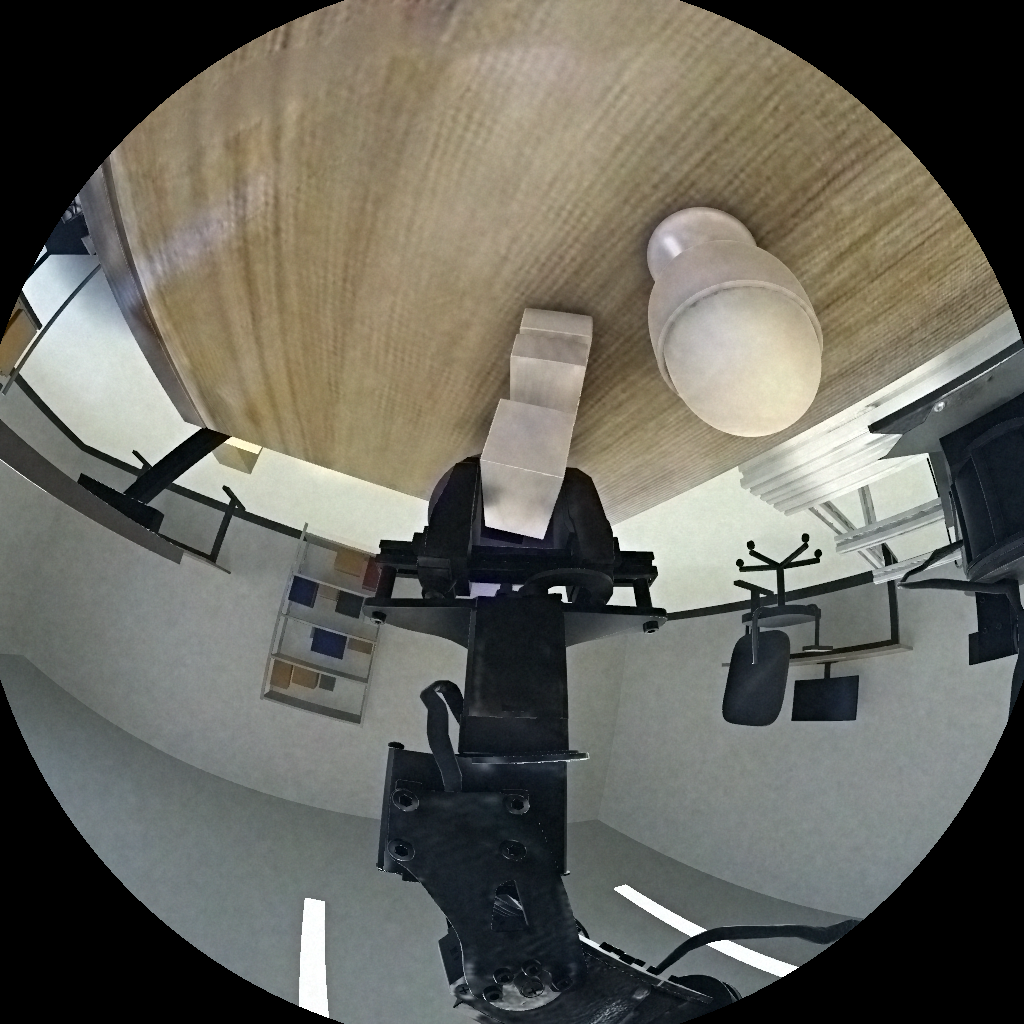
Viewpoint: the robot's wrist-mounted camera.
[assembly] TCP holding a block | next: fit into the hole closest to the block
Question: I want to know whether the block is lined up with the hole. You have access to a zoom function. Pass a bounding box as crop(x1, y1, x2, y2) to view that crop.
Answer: crop(430, 390, 620, 580)
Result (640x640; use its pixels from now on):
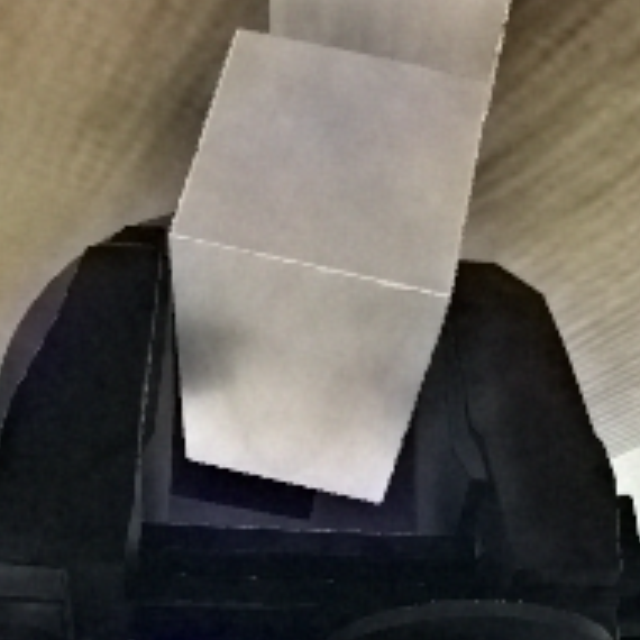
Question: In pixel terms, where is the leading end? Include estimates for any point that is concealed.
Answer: (304, 393)
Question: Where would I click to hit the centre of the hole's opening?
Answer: (227, 406)
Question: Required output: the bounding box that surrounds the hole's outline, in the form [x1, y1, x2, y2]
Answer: [103, 300, 344, 521]
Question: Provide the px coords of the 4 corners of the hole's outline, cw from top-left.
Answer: (150, 300), (344, 335), (309, 521), (103, 481)
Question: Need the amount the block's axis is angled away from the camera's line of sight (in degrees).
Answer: 24
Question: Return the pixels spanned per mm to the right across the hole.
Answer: 6.6
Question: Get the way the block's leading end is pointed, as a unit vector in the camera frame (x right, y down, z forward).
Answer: [-0.03, 0.40, 0.92]
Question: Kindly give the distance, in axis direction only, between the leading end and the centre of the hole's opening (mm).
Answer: 2.9
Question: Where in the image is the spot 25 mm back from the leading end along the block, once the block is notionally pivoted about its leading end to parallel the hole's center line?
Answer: (314, 316)
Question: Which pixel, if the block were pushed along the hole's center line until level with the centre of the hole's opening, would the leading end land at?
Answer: (303, 401)
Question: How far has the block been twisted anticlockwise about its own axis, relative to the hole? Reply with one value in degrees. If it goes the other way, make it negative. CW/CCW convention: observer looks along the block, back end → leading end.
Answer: -2
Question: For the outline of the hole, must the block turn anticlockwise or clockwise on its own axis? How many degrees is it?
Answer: 2° anticlockwise
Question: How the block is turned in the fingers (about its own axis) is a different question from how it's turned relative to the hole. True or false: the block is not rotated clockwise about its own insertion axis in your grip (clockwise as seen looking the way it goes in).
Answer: False
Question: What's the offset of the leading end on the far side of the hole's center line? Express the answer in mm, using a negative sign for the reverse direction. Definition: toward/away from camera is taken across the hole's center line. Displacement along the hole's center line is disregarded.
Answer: 1.6
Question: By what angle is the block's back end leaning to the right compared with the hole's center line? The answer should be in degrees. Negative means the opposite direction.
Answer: 0
